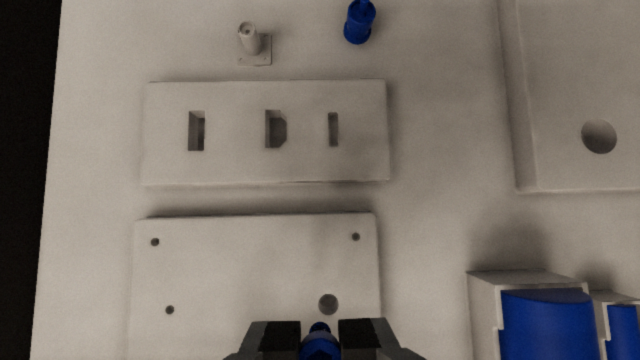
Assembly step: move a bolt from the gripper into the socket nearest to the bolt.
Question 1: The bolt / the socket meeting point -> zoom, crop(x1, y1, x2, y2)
crop(250, 240, 370, 360)
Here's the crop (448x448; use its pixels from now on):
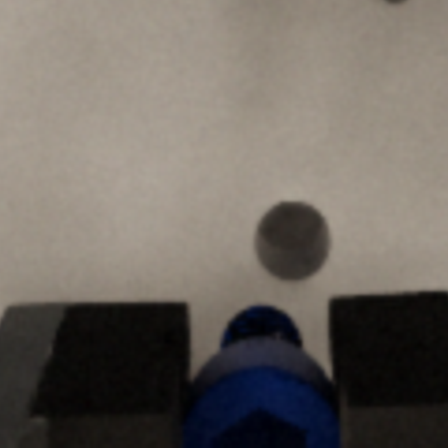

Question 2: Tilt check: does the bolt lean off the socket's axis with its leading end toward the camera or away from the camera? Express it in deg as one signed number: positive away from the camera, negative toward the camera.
+9

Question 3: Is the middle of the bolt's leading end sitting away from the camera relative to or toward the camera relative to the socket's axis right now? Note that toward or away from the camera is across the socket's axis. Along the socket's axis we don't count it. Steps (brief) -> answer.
Leading end at [261, 349], socket at [293, 240]
Gap along the axis ≈ 17.6 mm
Pushed straight in, it lands at [258, 276]
Its miss has a component of 32.7 px away from the camera
Scale that way ≈ 8.86 px/mm
Offset = 32.7 / 8.86 = 3.7 mm
Answer: Away

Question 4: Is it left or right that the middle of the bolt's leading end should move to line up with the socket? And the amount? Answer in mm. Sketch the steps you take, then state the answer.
Leading end at [261, 349], socket at [293, 240]
Gap along the axis ≈ 17.6 mm
Pushed straight in, it lands at [258, 276]
Its miss has a component of 38.0 px left
Scale that way ≈ 8.46 px/mm
Offset = 38.0 / 8.46 = 4.5 mm
Answer: Right, 4.5 mm

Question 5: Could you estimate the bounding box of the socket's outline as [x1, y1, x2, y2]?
[255, 201, 330, 279]

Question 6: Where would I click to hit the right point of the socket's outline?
[330, 236]

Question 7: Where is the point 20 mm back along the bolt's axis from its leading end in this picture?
[261, 425]

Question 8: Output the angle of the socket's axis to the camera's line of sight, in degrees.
20 degrees

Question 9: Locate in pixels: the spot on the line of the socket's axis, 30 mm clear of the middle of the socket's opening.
[311, 367]

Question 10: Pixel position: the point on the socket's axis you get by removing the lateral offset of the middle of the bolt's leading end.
[302, 305]
